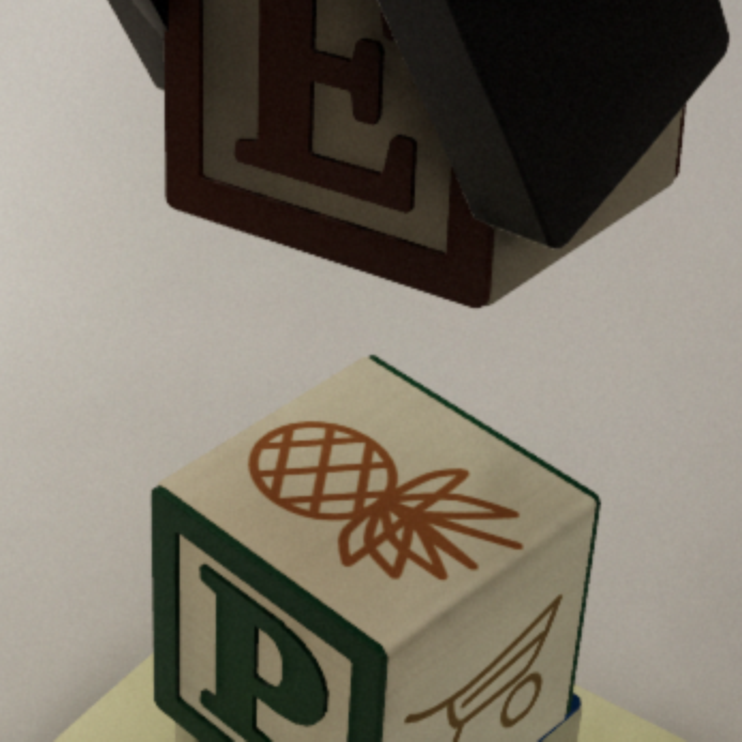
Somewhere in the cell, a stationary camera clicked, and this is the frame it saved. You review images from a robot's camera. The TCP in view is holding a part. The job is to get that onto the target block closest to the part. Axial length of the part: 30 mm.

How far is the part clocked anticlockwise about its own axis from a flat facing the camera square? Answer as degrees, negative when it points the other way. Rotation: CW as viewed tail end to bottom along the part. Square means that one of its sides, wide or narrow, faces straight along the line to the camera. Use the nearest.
-32
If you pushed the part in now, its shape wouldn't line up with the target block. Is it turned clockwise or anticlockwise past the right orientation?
It's turned anticlockwise past it.
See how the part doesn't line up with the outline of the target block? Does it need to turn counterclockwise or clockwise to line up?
clockwise
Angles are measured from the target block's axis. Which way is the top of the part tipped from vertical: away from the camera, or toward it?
away
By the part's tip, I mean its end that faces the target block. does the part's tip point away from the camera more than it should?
no
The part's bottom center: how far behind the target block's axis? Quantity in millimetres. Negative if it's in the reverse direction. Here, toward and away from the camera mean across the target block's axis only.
-6.6
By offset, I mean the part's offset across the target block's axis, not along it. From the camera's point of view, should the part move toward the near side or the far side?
Toward the far side.
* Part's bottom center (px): x=424, y=195
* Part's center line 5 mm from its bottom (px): x=427, y=137
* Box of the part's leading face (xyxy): [163, 99, 680, 314]
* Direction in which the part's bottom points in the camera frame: [0.01, 0.90, 0.44]
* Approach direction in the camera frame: [0.01, 0.80, 0.59]
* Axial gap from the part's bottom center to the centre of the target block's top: 37.4 mm
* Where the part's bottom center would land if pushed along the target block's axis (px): x=398, y=541
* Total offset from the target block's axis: 7.0 mm
